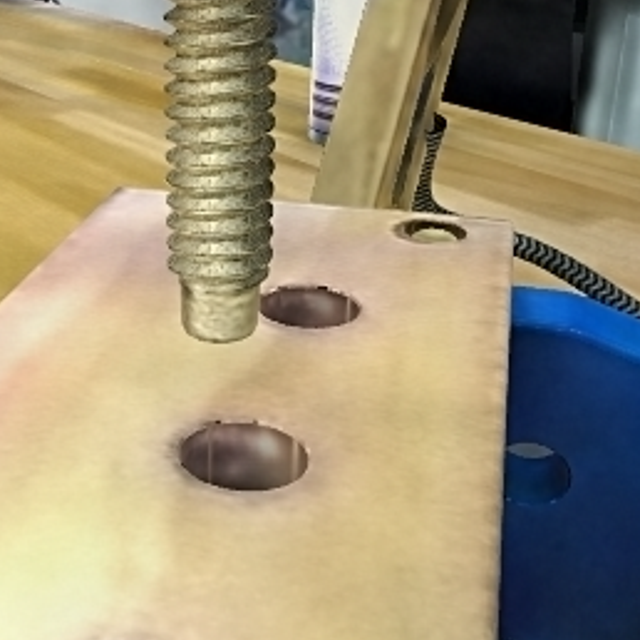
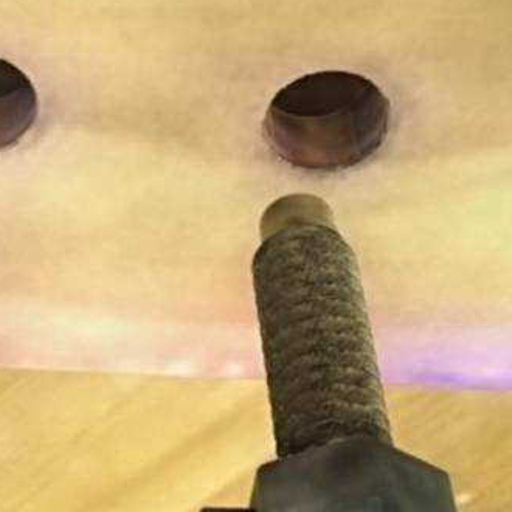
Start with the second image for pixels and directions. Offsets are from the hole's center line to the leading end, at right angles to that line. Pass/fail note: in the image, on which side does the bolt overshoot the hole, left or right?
Left

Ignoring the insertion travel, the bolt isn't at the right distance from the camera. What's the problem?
It's too far from the camera.
